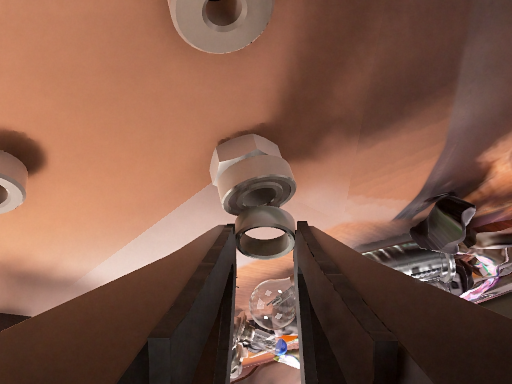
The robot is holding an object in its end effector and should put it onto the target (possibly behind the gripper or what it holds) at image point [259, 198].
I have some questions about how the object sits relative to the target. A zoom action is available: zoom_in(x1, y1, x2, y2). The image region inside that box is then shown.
zoom_in(200, 140, 330, 270)
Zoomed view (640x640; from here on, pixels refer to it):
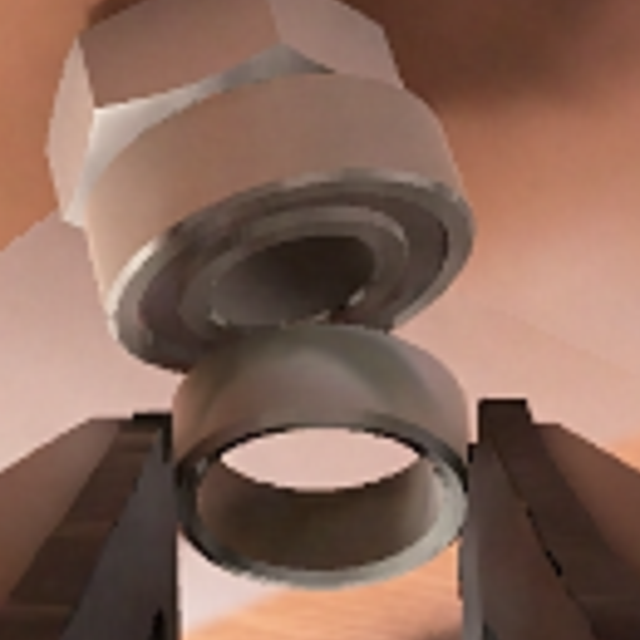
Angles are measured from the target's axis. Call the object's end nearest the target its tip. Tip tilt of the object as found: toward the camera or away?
As found, the tip is tilted 14° away from the camera.
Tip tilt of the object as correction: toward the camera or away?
As correction, the tip should be tilted 14° toward the camera.
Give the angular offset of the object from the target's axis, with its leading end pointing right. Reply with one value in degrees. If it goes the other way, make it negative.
11
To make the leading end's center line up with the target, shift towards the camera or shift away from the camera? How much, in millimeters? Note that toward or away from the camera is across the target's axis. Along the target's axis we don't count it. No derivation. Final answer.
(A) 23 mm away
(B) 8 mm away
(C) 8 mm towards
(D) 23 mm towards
C
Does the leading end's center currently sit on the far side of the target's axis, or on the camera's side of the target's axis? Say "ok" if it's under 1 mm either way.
Far side
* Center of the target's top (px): (295, 288)
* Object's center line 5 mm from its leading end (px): (320, 482)
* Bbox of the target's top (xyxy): [109, 177, 478, 381]
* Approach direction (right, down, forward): [-0.23, -0.84, 0.50]
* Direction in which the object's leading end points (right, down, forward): [0.00, -0.73, 0.68]
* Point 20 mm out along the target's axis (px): (387, 620)
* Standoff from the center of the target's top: 4 mm
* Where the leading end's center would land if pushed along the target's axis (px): (302, 352)
